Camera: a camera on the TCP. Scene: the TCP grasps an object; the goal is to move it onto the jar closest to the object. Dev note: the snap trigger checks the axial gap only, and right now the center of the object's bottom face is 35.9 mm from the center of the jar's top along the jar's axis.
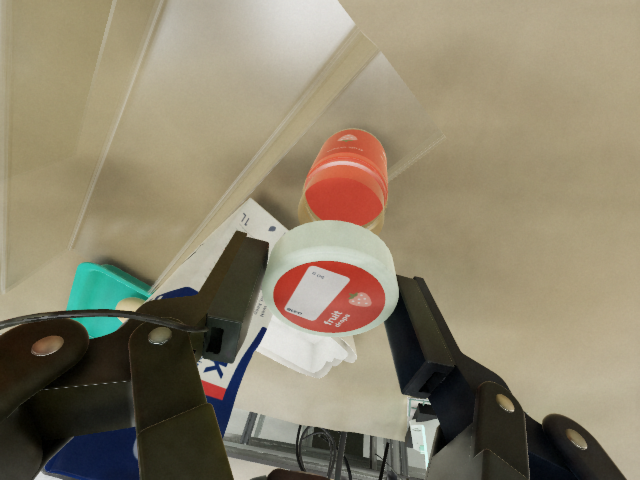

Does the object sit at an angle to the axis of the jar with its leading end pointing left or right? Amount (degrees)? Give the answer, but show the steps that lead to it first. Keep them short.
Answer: Leading end at (330, 269)
10 mm back along its center line: (329, 286)
If it were straight, that would be at (327, 286)
The difference has a component of 2.5 px right
At about 2.38 px/mm, that's 2.5 / 2.38 = 1.1 mm
Its rear end leans asin(1.1 / 10) = 6° that way, so its leading end points left
=> 6° left
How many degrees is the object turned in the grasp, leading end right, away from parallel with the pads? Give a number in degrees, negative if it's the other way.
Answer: 0
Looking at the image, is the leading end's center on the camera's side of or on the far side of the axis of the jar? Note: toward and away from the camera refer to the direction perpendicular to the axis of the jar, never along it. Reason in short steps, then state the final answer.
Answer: Leading end at (330, 269), jar at (339, 218)
Gap along the axis ≈ 35.9 mm
Pushed straight on, it lands at (339, 224)
Its miss has a component of 6.6 px away from the camera
Scale that way ≈ 1.5 px/mm
Offset = 6.6 / 1.5 = 4.4 mm
=> far side
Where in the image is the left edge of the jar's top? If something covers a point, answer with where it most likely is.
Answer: (297, 209)
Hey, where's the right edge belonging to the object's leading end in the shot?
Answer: (390, 277)
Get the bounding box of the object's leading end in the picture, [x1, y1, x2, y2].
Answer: [269, 219, 393, 307]
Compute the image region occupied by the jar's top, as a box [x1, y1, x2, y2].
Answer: [297, 177, 384, 251]
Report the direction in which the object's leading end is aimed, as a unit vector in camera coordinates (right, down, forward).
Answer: [0.06, -0.63, 0.78]
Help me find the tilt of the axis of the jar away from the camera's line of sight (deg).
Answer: 34
